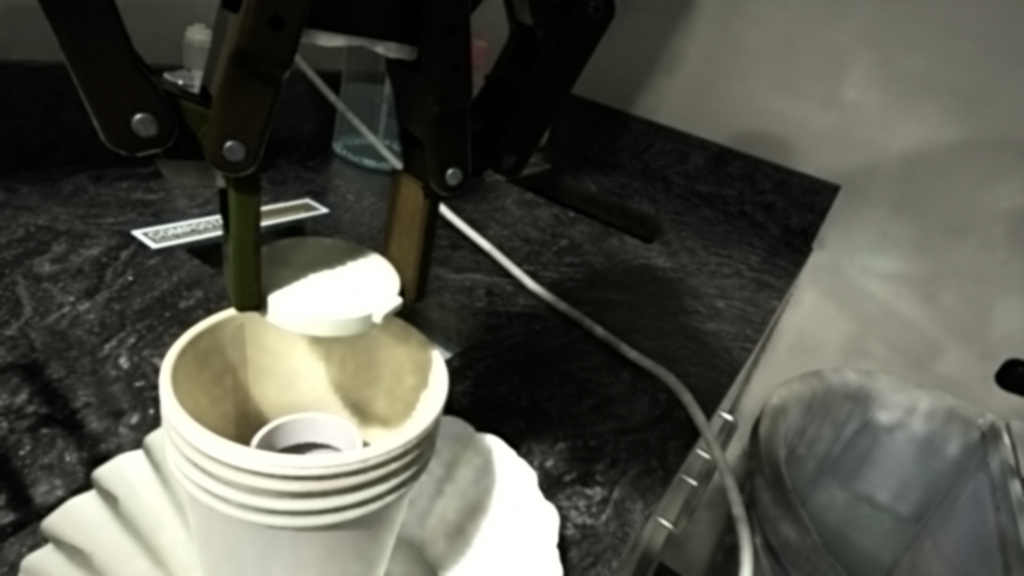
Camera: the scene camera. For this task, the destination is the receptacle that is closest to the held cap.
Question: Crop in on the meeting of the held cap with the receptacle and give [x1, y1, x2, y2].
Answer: [10, 86, 500, 576]
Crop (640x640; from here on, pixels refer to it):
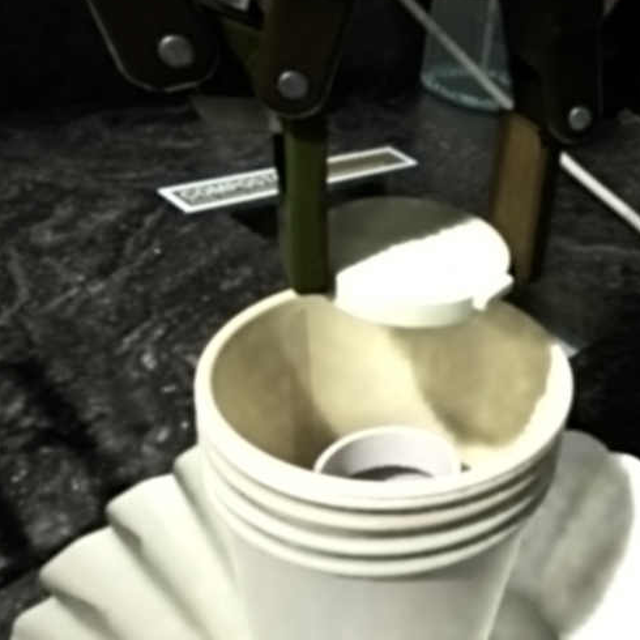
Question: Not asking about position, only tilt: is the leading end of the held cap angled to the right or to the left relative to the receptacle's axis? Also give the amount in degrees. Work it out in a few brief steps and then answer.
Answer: Leading end at [410, 270]
10 mm back along its center line: [415, 233]
If it were straight, that would be at [414, 232]
The difference has a component of 1.2 px to the right
At about 4.69 px/mm, that's 1.2 / 4.69 = 0.3 mm
Its top leans asin(0.3 / 10) = 2° that way, so its leading end points to the left
Answer: left, 2°
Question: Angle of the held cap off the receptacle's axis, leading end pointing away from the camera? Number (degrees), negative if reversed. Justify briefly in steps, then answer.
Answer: Leading end at [410, 270]
10 mm back along its center line: [415, 233]
If it were straight, that would be at [414, 232]
The difference has a component of 1.1 px nearer to the camera
At about 2.07 px/mm, that's 1.1 / 2.07 = 0.5 mm
Its top leans asin(0.5 / 10) = 3° that way, so its leading end points further from the camera
Answer: 3
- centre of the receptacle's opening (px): [398, 364]
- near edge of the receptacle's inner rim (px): [386, 483]
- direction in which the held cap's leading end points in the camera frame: [-0.27, 0.83, 0.48]
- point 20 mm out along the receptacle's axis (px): [405, 295]
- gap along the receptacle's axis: 26.3 mm
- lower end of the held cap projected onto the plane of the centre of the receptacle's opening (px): [400, 363]
